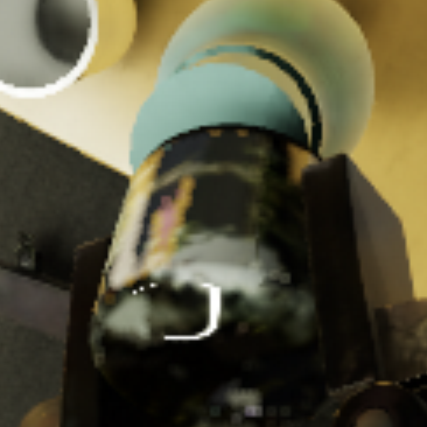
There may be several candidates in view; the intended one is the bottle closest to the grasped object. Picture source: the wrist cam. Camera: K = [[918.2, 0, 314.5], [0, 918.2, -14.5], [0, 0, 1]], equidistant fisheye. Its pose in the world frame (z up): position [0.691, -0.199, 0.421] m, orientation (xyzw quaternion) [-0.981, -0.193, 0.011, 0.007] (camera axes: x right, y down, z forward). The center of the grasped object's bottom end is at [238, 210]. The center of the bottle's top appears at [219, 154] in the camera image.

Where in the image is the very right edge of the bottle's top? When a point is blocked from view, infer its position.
[311, 155]
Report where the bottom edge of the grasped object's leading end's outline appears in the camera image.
[244, 285]
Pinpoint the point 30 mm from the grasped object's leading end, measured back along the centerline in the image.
[224, 347]
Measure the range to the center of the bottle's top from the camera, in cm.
16.1 cm
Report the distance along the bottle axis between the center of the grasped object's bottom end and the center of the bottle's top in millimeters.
Hard to tell when looking along the axis: roughly 5 to 22 mm. A side view would settle it.
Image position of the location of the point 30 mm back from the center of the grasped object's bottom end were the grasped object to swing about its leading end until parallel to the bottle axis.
[216, 259]
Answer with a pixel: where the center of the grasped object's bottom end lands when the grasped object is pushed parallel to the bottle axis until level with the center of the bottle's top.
[243, 198]
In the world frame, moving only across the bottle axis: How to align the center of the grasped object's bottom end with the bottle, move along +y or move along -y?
+y
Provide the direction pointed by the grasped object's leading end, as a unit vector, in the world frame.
[-0.19, 0.44, -0.88]
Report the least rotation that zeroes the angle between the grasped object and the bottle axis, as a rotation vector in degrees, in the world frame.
[-26, -12, 0]
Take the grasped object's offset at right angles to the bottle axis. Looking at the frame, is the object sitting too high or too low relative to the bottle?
Too low
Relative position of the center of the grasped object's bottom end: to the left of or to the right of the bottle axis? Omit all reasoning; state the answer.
right
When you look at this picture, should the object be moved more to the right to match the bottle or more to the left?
left
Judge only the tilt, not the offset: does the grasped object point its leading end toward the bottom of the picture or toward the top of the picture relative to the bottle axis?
up
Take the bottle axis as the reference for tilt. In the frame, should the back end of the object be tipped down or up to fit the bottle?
up
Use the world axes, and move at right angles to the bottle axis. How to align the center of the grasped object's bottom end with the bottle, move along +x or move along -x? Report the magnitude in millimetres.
-x, 6.9 mm
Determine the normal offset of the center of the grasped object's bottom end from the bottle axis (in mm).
9.0 mm
